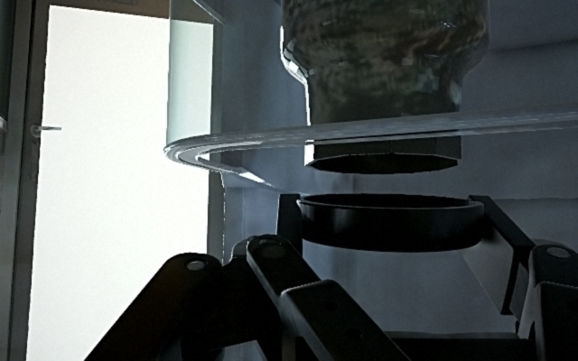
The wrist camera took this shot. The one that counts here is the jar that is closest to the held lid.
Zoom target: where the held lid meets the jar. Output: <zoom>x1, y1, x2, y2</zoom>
<zoom>218, 0, 578, 360</zoom>
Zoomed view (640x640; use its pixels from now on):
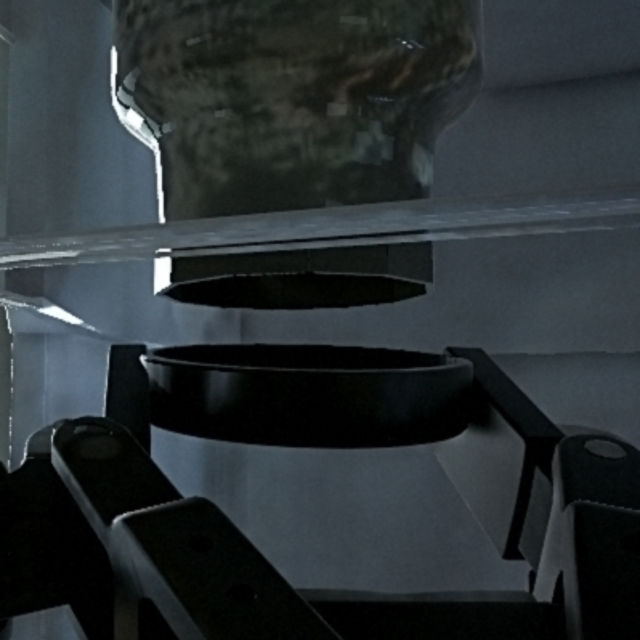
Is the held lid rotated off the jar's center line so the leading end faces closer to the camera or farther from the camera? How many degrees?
8° closer
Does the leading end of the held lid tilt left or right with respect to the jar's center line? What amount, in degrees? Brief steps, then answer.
Leading end at [299, 354]
10 mm back along its center line: [298, 409]
If it were straight, that would be at [299, 410]
The difference has a component of 1.0 px left
At about 5.61 px/mm, that's 1.0 / 5.61 = 0.2 mm
Its tail end leans asin(0.2 / 10) = 1° that way, so its leading end points right
Answer: 1° right
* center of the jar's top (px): [292, 295]
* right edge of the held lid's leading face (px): [470, 359]
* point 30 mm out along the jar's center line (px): [292, 454]
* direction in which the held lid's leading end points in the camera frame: [0.01, -1.00, -0.05]
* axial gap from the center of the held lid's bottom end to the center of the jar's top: 11.8 mm
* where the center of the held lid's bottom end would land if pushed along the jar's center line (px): [299, 290]
